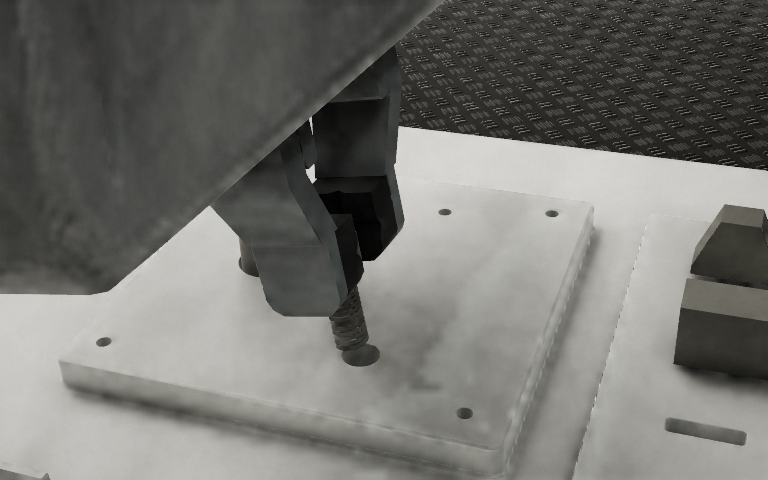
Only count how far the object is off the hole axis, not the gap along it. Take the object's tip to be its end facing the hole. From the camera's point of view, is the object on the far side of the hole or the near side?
The far side
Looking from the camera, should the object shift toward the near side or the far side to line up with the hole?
Near side
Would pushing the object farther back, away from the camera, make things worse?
Yes
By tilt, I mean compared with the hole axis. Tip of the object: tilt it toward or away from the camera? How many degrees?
Away, 7.3°
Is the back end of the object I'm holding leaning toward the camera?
No.
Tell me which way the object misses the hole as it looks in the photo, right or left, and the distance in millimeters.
Left, 1.8 millimeters
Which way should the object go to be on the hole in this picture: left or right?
right
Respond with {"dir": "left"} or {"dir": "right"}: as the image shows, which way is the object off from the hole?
{"dir": "left"}
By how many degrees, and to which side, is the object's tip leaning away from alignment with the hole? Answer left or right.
8.3 degrees, right
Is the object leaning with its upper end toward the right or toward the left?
Its upper end is leaning toward the left.
